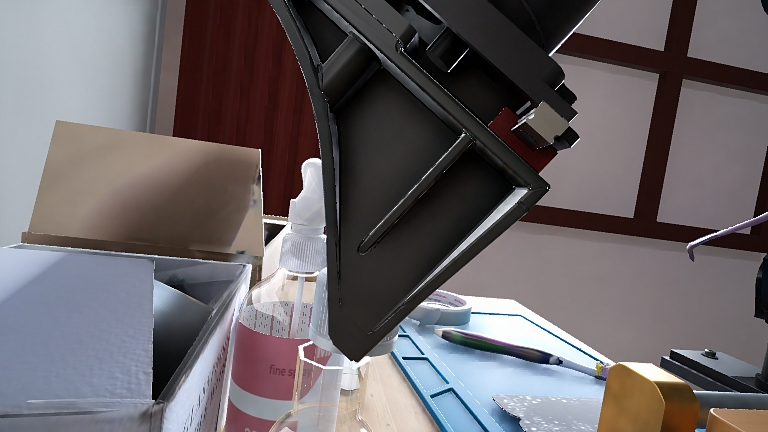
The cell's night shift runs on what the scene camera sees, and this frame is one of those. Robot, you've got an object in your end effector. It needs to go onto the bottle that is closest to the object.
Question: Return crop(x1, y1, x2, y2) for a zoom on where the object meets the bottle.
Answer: crop(250, 230, 440, 420)
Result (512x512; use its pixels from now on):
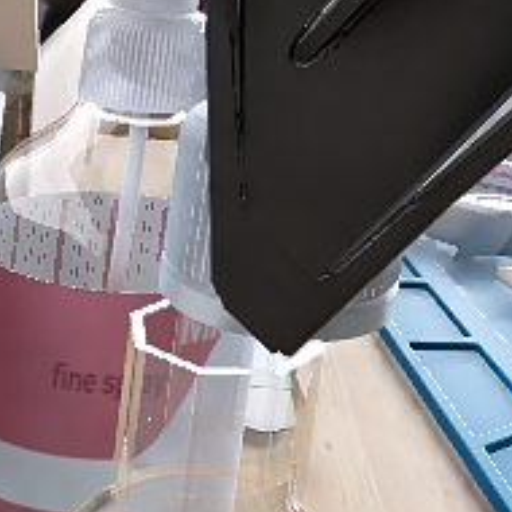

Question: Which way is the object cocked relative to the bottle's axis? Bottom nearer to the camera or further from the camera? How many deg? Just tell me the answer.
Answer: 0°

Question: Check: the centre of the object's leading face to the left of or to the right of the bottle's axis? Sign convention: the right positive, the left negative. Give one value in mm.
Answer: 6.2

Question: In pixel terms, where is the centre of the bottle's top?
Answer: [225, 331]

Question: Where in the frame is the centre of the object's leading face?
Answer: [277, 292]

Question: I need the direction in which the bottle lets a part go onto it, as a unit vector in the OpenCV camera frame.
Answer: [-0.14, 0.99, 0.07]

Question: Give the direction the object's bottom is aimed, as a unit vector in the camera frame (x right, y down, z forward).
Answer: [-0.14, 0.99, 0.07]

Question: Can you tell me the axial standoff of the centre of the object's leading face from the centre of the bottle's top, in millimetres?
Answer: 6.0

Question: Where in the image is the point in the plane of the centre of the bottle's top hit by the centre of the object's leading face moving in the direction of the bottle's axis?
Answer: [271, 335]

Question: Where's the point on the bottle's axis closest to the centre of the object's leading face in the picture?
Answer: [231, 288]
